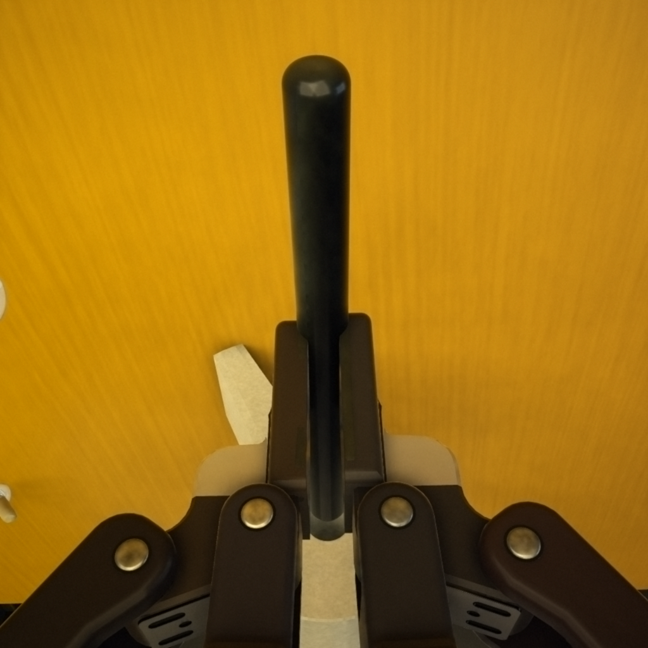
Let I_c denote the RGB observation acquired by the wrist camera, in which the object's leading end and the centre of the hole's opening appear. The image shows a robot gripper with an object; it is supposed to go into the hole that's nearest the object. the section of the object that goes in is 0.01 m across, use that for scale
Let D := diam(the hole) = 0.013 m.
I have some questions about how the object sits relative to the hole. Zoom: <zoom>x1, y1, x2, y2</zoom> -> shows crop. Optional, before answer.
<zoom>200, 388, 460, 648</zoom>
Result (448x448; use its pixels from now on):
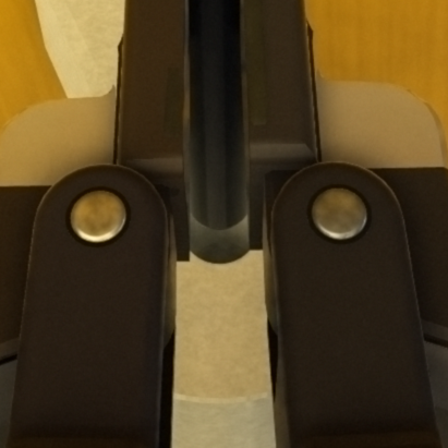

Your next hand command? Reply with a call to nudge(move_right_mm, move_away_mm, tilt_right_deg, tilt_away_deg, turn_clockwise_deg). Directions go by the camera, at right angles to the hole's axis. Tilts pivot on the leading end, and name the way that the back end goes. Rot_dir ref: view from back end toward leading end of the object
nudge(-0.1, 8.6, -1, 0, 0)

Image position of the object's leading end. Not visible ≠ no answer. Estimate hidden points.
(219, 207)

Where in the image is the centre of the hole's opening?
(220, 228)

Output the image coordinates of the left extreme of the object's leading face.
(189, 209)

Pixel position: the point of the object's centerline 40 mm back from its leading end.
(215, 53)

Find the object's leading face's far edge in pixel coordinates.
(218, 181)

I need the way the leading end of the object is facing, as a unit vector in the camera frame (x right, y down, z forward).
[0.02, 0.69, 0.72]

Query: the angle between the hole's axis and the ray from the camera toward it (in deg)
28°

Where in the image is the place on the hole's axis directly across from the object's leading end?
(216, 159)

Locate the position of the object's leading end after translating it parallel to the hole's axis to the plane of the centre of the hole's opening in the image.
(223, 275)

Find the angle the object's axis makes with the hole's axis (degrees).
1°
